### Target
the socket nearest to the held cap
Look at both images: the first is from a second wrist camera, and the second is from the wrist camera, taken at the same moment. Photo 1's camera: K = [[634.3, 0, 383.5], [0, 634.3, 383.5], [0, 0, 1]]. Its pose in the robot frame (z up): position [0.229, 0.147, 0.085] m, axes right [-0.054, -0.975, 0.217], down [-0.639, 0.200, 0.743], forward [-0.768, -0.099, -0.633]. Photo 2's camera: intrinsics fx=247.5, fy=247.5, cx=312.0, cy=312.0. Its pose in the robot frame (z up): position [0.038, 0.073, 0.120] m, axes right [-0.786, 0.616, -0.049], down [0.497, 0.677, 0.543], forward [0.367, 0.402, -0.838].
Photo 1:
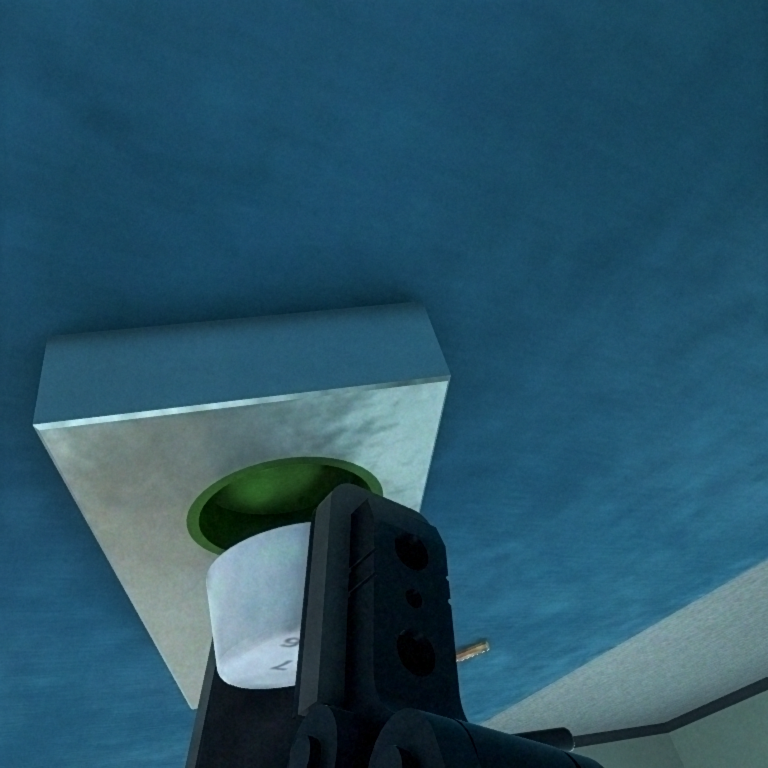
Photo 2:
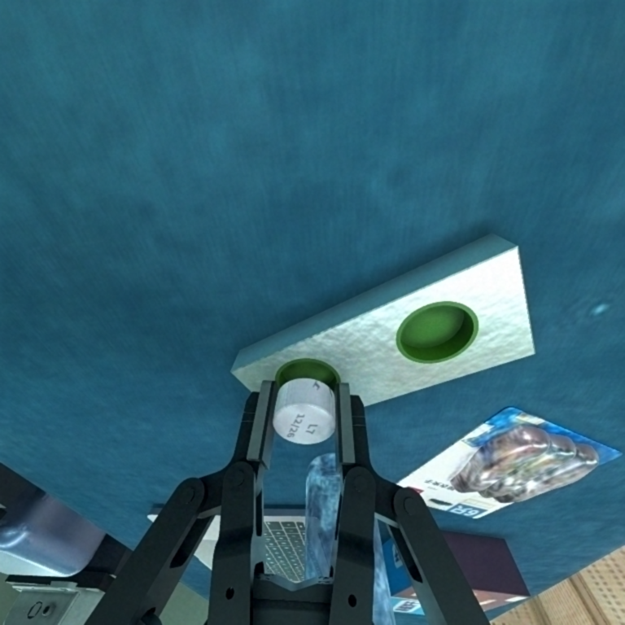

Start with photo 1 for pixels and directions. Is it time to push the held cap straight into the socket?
Not yet. Swing the held cap's rear end 2 degrees to the left, pivoting on its leading end. Then slide it straight in.
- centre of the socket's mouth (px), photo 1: [288, 514]
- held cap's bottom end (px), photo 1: [293, 564]
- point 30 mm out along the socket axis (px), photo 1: [309, 666]
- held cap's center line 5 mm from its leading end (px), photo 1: [297, 589]
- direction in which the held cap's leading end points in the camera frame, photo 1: [-0.25, -0.75, 0.61]
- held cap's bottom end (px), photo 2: [306, 398]
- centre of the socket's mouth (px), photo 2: [307, 382]
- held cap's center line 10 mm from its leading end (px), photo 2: [304, 414]
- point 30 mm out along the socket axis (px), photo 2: [303, 430]
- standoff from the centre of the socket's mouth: 11.1 mm
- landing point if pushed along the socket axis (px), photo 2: [307, 383]
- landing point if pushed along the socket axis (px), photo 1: [286, 513]
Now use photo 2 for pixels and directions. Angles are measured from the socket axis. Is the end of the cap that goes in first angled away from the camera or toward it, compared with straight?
away
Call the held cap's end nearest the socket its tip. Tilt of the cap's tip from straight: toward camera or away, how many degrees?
Away, 3°
